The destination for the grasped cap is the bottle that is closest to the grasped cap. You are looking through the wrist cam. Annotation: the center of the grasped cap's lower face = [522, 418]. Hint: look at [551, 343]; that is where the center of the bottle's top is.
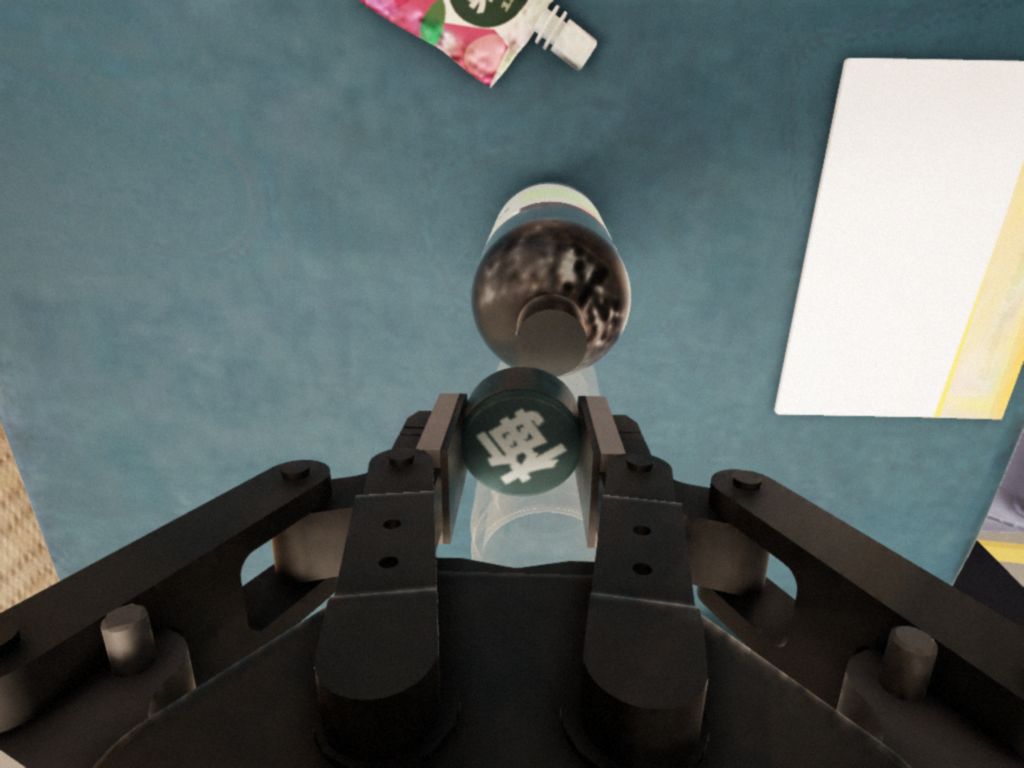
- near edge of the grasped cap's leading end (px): [522, 366]
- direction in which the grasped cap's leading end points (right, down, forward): [0.03, -0.42, 0.91]

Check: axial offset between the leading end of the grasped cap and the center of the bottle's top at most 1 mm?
no
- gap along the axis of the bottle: 5.04 cm
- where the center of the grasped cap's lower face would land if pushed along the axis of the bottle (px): [526, 348]
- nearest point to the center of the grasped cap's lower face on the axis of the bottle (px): [553, 413]

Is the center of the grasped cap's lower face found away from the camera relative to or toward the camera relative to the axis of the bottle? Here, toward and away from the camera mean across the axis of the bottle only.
away

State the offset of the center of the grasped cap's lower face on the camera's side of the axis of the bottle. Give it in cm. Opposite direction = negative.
-0.17

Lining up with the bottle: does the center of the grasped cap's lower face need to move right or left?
right

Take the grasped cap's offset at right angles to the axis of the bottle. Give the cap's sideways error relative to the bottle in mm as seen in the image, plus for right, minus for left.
-8.2 mm
